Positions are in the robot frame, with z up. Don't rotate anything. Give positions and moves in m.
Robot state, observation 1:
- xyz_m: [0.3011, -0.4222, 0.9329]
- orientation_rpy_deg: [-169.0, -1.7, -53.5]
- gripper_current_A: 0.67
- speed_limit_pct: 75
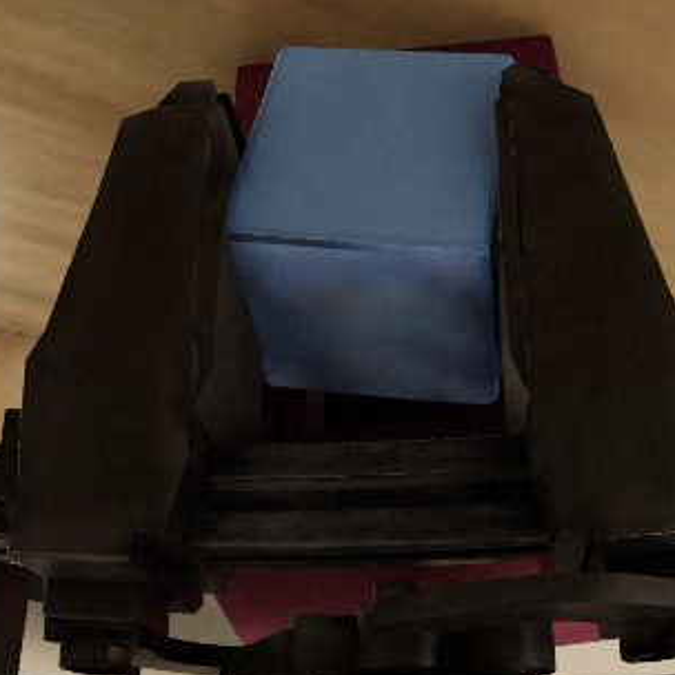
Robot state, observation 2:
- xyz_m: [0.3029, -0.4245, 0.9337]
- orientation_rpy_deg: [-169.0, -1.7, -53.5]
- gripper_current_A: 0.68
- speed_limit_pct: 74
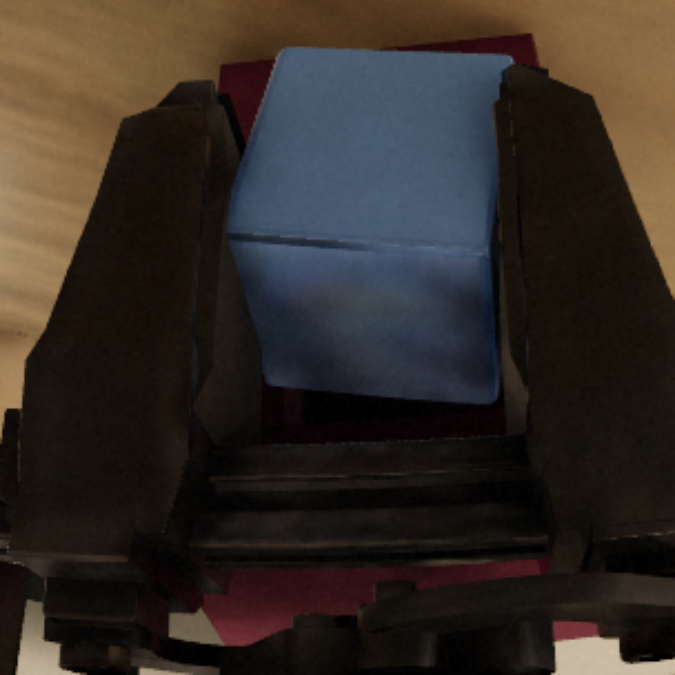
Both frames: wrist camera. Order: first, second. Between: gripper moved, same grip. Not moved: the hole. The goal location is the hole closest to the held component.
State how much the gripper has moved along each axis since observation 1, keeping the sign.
[0.0018, -0.0023, 0.0008]
